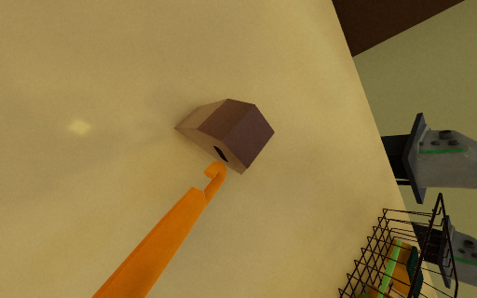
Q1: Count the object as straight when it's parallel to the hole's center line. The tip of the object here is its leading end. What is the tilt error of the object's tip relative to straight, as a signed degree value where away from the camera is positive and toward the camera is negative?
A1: +23°
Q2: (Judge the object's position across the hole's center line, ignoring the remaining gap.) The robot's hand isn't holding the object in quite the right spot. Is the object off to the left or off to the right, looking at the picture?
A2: It's off to the right.
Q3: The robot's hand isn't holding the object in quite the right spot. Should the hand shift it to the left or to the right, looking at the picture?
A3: It should shift it to the left.
